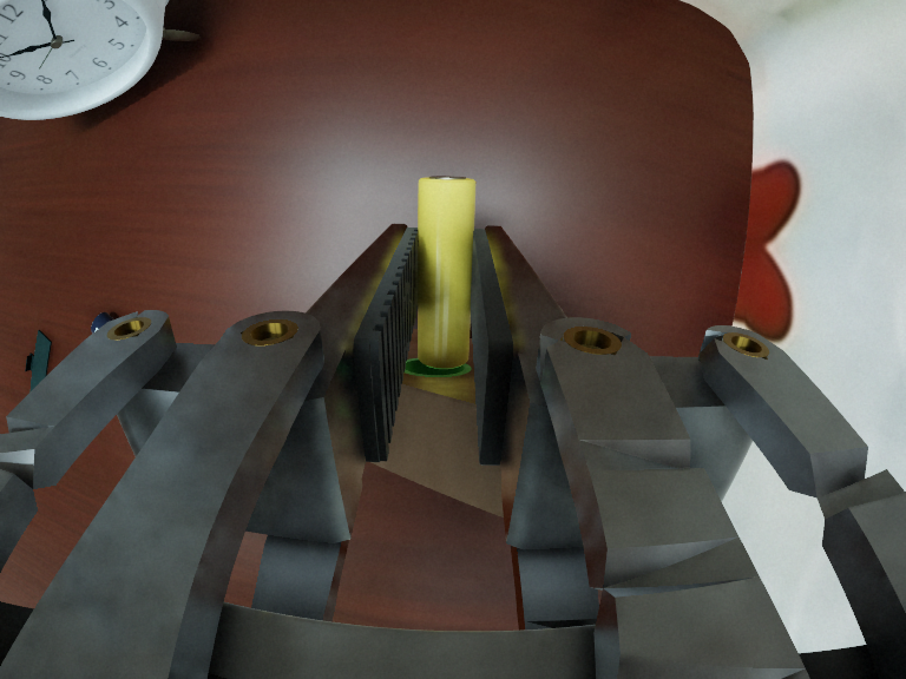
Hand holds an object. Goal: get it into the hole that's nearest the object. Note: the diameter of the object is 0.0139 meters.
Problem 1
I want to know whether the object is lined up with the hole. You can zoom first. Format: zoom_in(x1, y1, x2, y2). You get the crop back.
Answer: zoom_in(290, 170, 550, 430)
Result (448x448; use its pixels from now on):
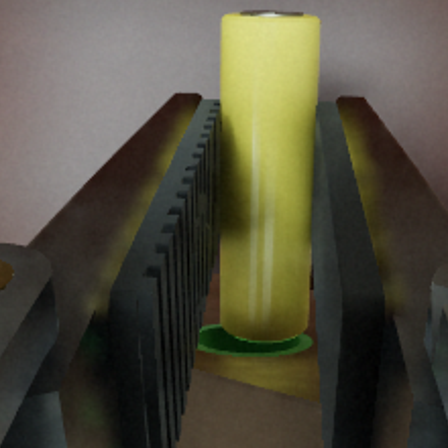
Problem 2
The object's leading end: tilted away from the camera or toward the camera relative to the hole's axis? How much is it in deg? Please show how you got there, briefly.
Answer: If it were straight, the object would be seen about 76° from end-on
It's seen about 63° from end-on
Its back end leans 76 - 63 = 13° toward the camera, so its leading end points away from the camera
Answer: 13 degrees away
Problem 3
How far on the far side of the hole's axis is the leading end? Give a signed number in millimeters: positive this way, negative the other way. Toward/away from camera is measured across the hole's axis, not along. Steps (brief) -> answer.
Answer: Leading end at (264, 332), hole at (247, 338)
Gap along the axis ≈ 1.7 mm
Pushed straight in, it lands at (263, 342)
Its miss has a component of 3.3 px toward the camera
Scale that way ≈ 1.58 px/mm
Offset = 3.3 / 1.58 = 2.1 mm
Answer: -2.1
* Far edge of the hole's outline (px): (248, 325)
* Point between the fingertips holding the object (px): (267, 168)
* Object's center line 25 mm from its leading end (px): (267, 182)
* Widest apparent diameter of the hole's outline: 106 px
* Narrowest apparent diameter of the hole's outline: 27 px
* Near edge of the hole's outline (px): (246, 353)
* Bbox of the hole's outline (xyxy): [194, 325, 300, 353]
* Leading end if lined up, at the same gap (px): (247, 328)
